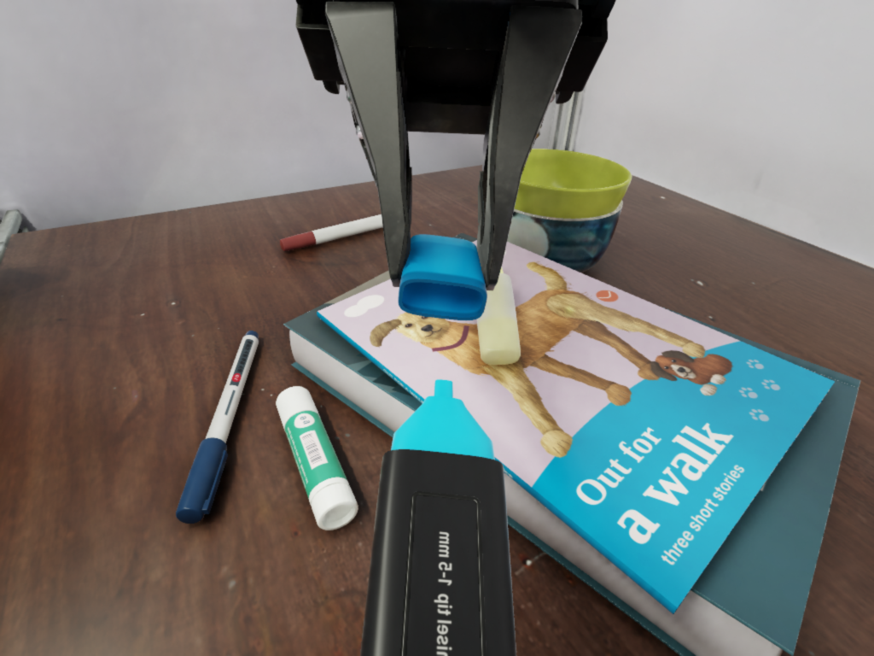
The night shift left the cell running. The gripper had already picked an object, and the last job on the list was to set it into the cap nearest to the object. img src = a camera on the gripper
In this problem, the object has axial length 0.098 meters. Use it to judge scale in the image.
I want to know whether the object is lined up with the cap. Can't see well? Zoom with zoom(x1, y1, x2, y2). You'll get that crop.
zoom(310, 220, 590, 500)
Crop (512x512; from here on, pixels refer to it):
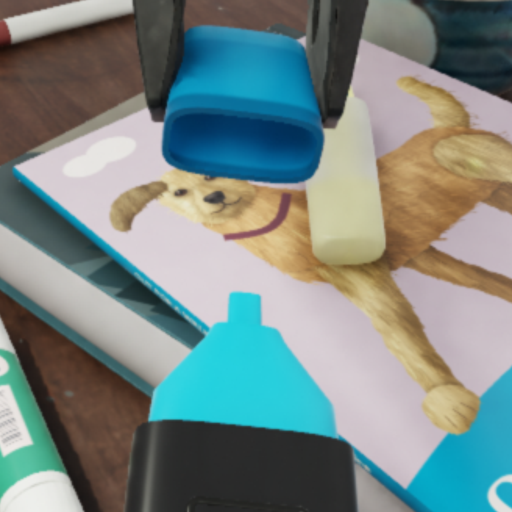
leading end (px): (244, 292)
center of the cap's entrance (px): (242, 146)
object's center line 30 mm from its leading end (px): (240, 489)
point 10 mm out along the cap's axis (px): (242, 181)
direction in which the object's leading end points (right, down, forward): [0.03, -0.70, 0.71]
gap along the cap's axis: 29 mm
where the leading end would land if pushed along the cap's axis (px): (244, 174)
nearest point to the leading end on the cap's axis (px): (243, 262)

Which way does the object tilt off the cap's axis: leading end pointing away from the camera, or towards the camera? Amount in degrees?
towards, 8°

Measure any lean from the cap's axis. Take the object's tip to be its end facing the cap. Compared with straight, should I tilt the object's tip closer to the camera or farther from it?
Farther from the camera.

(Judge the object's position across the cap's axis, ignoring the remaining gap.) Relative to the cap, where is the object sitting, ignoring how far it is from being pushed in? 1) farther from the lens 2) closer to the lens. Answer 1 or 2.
1

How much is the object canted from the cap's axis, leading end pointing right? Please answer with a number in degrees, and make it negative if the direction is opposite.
+1

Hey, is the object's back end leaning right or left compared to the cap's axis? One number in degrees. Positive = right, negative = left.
-1
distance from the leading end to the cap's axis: 6 mm
